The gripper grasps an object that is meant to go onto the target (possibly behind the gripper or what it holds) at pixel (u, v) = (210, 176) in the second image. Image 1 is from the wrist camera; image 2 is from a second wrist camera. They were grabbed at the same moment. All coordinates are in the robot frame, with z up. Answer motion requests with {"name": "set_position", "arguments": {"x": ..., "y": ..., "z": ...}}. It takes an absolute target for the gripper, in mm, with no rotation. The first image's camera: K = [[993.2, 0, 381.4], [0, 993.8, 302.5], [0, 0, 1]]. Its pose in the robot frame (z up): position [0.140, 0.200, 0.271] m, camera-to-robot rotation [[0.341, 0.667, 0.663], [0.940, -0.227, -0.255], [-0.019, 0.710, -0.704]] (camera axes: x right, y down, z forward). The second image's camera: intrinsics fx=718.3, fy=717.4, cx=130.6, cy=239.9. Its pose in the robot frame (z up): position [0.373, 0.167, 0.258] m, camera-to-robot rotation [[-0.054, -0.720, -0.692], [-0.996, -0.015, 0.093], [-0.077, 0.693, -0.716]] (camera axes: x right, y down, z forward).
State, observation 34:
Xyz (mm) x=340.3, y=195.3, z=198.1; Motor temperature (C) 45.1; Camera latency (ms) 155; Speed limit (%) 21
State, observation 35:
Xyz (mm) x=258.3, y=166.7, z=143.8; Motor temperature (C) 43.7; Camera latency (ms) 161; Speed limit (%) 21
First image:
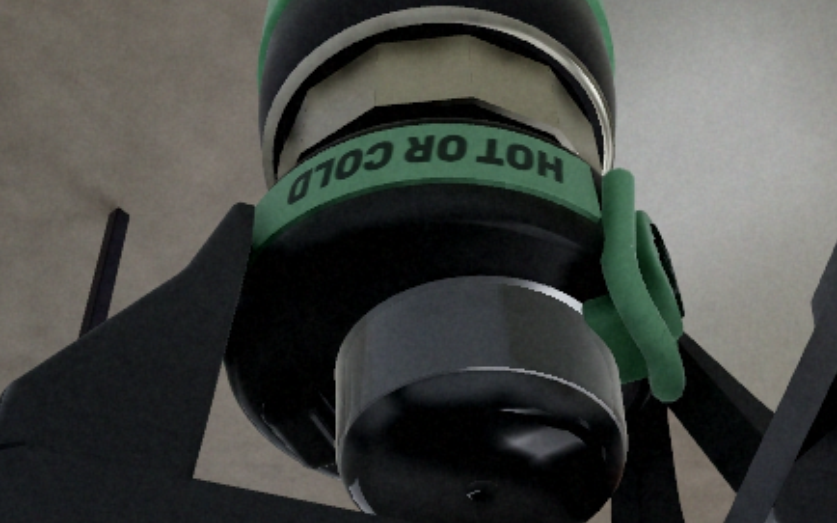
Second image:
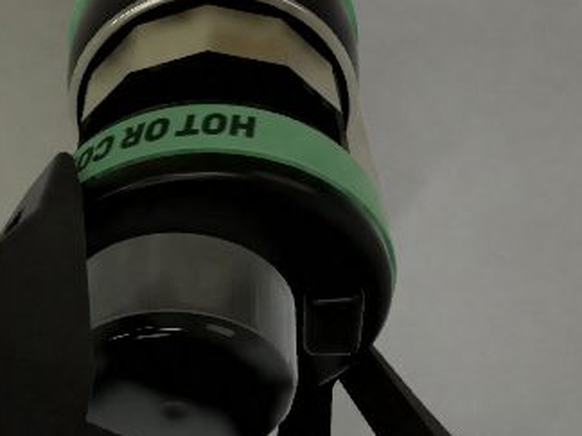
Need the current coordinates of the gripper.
x=258.3, y=166.7, z=143.8

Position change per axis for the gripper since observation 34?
x=-82.0, y=-28.6, z=-54.3

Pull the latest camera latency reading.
161 ms

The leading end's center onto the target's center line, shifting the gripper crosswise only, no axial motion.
{"name": "set_position", "arguments": {"x": 262.1, "y": 166.1, "z": 143.8}}
